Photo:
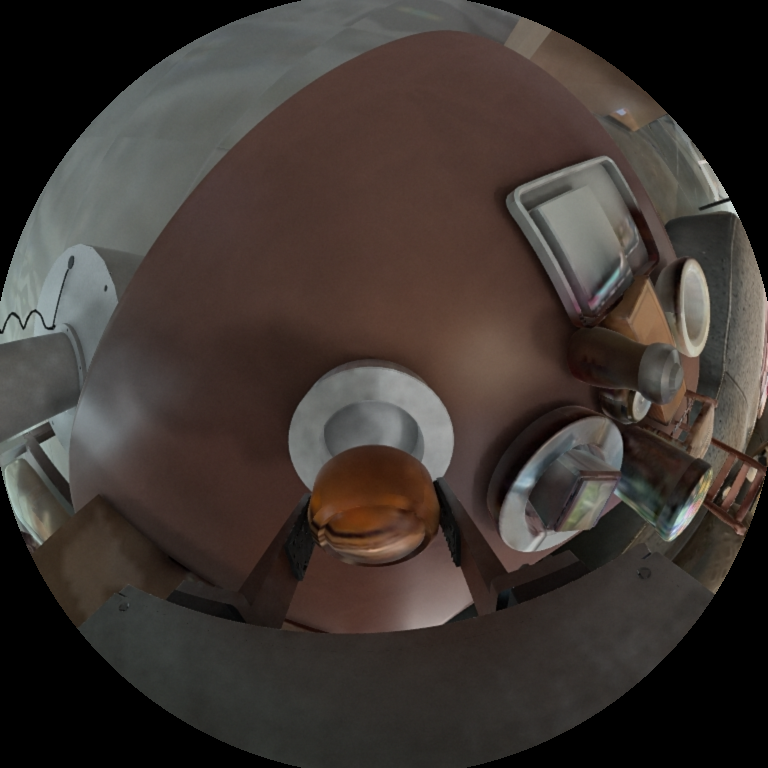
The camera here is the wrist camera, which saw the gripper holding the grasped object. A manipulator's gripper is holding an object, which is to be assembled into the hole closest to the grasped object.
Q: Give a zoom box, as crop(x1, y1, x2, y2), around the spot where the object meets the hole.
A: crop(200, 320, 480, 600)
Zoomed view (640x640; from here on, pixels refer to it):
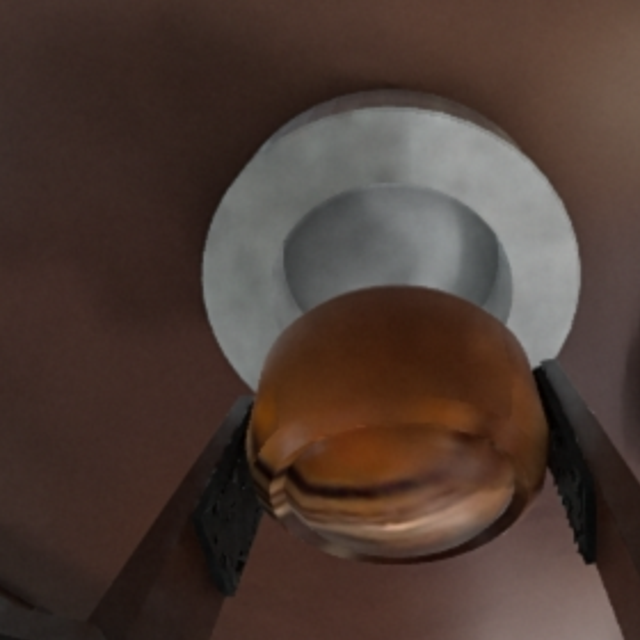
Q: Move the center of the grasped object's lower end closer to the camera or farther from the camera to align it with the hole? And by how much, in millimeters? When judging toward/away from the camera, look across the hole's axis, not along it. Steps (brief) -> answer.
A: Leading end at (396, 382), hole at (391, 299)
Gap along the axis ≈ 31.7 mm
Pushed straight in, it lands at (394, 321)
Its miss has a component of 22.3 px farther from the camera
Scale that way ≈ 2.9 px/mm
Offset = 22.3 / 2.9 = 7.7 mm
Answer: Closer, 7.7 mm
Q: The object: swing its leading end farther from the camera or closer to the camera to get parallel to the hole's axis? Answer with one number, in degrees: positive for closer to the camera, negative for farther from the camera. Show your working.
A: Leading end at (396, 382)
30 mm back along its center line: (399, 473)
If it were straight, that would be at (399, 460)
The difference has a component of 14.2 px farther from the camera
At about 3.2 px/mm, that's 14.2 / 3.2 = 4.4 mm
Its rear end leans asin(4.4 / 30) = 8° that way, so its leading end points closer to the camera
Answer: -8
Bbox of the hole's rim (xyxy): [270, 183, 512, 396]
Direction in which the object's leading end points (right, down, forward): [-0.05, -0.38, 0.92]
